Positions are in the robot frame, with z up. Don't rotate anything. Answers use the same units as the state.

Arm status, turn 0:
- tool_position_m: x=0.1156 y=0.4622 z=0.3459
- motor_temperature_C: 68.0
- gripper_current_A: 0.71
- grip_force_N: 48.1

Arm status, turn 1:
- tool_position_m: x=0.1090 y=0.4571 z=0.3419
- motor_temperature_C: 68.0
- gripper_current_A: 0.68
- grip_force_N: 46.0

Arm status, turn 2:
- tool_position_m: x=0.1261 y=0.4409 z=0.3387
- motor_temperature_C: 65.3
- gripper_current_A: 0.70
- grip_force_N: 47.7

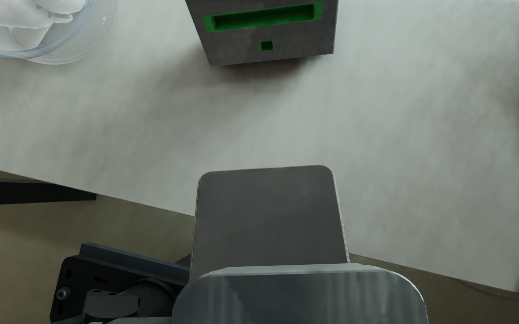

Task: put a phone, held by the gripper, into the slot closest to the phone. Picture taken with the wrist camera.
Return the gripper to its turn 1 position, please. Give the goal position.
x=0.1090 y=0.4571 z=0.3419
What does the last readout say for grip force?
47.7 N
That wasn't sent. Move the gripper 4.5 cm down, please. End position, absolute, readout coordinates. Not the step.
x=0.1261 y=0.4409 z=0.2937
